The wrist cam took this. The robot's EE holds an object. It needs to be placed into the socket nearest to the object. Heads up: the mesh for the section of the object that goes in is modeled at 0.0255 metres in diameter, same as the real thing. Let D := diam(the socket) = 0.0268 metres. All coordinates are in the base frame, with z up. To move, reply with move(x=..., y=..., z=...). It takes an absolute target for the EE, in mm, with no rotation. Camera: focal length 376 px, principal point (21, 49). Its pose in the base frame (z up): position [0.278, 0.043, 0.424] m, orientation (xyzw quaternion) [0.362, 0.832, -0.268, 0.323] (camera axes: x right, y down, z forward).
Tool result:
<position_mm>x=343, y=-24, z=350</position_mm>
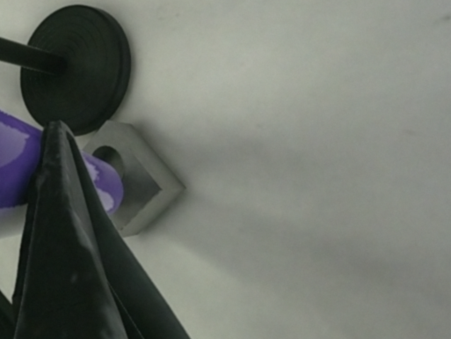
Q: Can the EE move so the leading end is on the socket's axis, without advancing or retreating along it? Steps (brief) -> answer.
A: Now at x=343, y=-24, z=350
Move by x=-5, y=-14, z=0
x: 343 - 5 = 338
y: -24 - 14 = -38
z: 350 + 0 = 350
Answer: move(x=338, y=-38, z=350)
